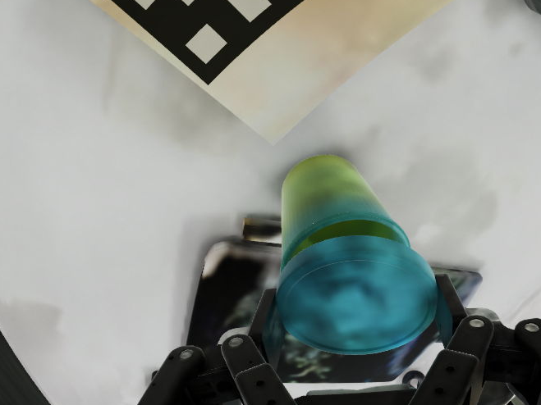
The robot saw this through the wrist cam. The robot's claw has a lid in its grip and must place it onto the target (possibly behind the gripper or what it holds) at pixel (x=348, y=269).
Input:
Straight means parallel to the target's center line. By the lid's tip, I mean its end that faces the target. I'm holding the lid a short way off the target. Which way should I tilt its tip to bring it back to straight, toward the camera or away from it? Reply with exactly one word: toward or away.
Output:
toward
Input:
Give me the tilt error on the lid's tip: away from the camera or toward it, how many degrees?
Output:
Away from the camera, 3°
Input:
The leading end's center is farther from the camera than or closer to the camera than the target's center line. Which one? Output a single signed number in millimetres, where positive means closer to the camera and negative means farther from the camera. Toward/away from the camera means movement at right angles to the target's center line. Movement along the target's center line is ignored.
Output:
+2.8
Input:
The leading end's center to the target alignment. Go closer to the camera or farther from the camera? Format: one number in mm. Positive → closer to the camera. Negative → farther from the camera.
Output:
-2.8
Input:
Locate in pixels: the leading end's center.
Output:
(356, 295)
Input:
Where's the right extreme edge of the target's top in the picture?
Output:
(411, 248)
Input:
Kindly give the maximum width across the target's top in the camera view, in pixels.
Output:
134 px
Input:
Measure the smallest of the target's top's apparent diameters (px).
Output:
92 px
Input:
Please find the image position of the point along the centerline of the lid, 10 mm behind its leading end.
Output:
(357, 313)
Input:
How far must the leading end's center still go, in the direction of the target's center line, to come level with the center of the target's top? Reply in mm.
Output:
19.7 mm
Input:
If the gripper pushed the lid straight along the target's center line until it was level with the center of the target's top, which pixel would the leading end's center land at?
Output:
(346, 265)
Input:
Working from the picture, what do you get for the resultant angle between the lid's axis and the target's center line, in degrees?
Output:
13°
